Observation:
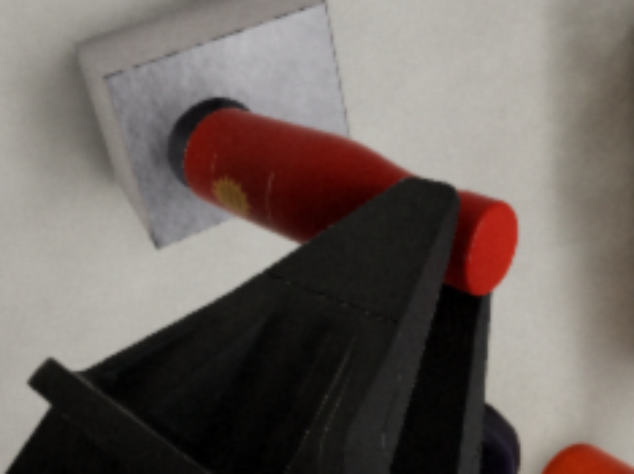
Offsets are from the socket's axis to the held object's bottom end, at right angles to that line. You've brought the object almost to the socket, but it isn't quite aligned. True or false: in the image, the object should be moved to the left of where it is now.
False
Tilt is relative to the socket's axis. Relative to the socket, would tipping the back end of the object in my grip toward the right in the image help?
No
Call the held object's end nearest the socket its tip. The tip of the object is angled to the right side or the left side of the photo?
It is angled to the left side.
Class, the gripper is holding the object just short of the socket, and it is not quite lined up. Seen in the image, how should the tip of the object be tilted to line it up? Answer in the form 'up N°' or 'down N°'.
up 3°
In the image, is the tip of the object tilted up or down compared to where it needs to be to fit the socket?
down
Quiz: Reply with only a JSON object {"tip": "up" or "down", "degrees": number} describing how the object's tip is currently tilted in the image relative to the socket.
{"tip": "down", "degrees": 3}
